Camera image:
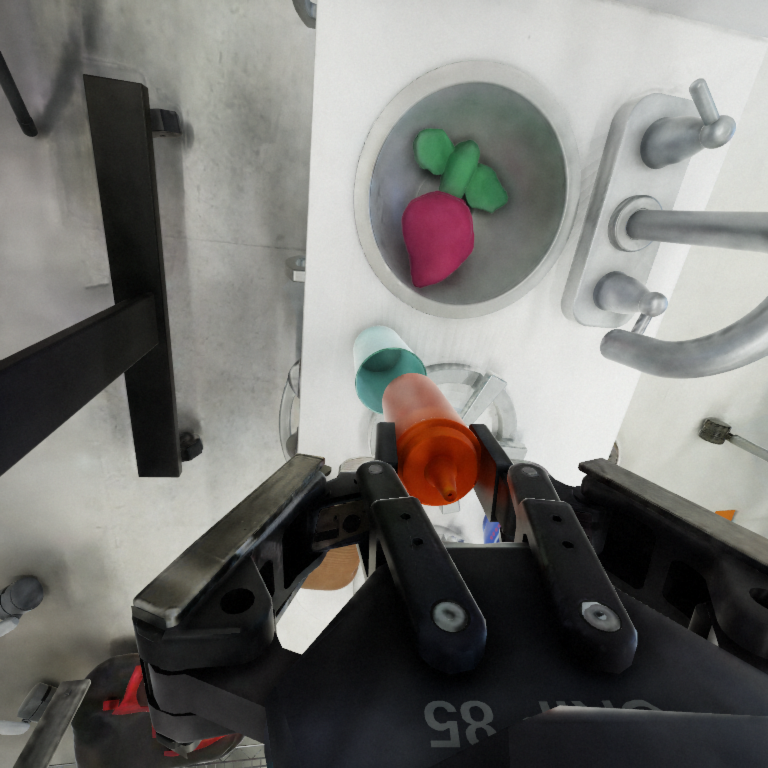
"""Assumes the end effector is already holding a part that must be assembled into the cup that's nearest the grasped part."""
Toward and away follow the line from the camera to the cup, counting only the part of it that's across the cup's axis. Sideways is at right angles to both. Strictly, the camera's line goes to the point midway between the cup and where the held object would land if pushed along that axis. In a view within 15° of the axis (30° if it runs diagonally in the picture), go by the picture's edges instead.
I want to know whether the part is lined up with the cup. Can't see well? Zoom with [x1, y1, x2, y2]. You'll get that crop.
[270, 270, 570, 570]
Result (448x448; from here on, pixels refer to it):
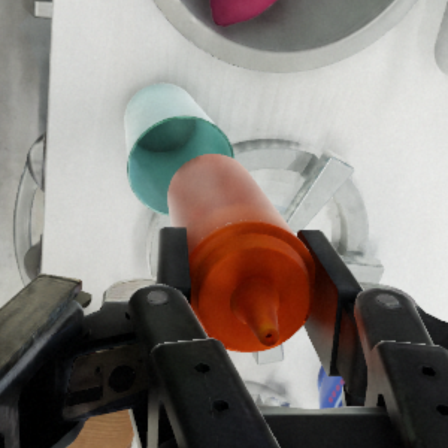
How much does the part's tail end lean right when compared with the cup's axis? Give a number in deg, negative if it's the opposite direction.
-1.2
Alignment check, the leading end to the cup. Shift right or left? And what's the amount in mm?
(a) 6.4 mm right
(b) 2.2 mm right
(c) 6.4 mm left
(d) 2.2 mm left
c
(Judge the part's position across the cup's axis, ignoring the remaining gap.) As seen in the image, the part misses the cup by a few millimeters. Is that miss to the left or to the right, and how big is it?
To the right, 6.4 mm
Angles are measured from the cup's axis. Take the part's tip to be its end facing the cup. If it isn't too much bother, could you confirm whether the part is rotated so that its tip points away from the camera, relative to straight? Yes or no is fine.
Yes
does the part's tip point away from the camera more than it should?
yes
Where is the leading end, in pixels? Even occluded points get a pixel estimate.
[211, 196]
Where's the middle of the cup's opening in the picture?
[181, 168]
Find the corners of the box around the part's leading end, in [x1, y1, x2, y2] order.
[167, 153, 254, 237]
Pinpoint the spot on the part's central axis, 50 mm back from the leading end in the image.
[230, 241]
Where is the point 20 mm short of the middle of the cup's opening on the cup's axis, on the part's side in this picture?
[189, 187]
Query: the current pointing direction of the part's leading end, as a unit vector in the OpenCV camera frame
[-0.05, -0.23, 0.97]
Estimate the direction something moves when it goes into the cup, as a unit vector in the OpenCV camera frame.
[-0.14, -0.40, 0.91]
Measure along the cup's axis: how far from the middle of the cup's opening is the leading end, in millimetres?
32.2 mm
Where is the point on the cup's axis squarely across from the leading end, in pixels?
[195, 201]
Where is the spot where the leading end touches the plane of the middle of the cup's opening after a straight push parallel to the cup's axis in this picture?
[195, 163]
